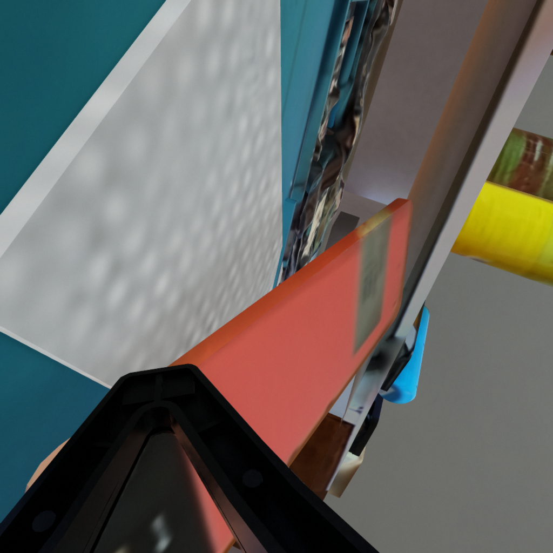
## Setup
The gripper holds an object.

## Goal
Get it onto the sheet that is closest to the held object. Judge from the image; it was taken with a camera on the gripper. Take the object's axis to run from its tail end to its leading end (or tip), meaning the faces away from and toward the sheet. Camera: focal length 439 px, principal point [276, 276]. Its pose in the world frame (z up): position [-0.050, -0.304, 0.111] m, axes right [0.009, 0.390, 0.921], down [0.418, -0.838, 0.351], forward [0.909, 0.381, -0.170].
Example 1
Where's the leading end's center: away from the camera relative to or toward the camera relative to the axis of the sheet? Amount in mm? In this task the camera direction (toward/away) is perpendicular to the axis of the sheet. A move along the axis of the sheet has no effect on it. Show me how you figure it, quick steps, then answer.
Leading end at [302, 350], sheet at [229, 280]
Gap along the axis ≈ 31.0 mm
Pushed straight on, it lands at [214, 314]
Its miss has a component of 0.5 px toward the camera
Scale that way ≈ 0.8 px/mm
Offset = 0.5 / 0.8 = 0.6 mm
Answer: toward, 0.6 mm
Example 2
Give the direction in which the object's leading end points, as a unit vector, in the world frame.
[0.33, 0.10, -0.94]
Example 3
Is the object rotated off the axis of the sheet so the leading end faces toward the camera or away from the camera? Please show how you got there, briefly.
If it were straight, the object would be seen about 87° from end-on
It's seen about 67° from end-on
Its tail end leans 87 - 67 = 20° toward the camera, so its leading end points away from the camera
Answer: away
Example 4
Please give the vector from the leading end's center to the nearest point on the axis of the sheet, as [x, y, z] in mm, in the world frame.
[-3.1, 12.0, 0.0]
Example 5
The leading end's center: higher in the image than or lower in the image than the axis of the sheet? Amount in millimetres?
lower, 12.4 mm
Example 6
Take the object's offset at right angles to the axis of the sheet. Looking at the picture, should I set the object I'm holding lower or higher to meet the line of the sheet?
higher
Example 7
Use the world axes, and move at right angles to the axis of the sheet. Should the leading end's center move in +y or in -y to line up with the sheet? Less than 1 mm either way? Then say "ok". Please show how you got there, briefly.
Move down in the image ≈ -12.4 mm, along [0.30, -0.95, 0.00]
Move away from the camera ≈ 0.6 mm, along [0.95, 0.30, 0.00]
y: -12.4 × -0.95 + 0.6 × 0.3 = 12.0 mm
Answer: +y
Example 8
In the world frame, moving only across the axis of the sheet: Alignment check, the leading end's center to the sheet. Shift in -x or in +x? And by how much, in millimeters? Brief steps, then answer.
Move down in the image ≈ -12.4 mm, along [0.30, -0.95, 0.00]
Move away from the camera ≈ 0.6 mm, along [0.95, 0.30, 0.00]
x: -12.4 × 0.3 + 0.6 × 0.95 = -3.2 mm
Answer: -x, 3.2 mm
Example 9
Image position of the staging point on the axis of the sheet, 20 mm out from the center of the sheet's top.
[284, 302]
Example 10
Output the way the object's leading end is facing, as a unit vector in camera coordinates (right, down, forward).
[-0.82, -0.28, 0.49]
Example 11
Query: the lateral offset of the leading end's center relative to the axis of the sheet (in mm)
12.4 mm
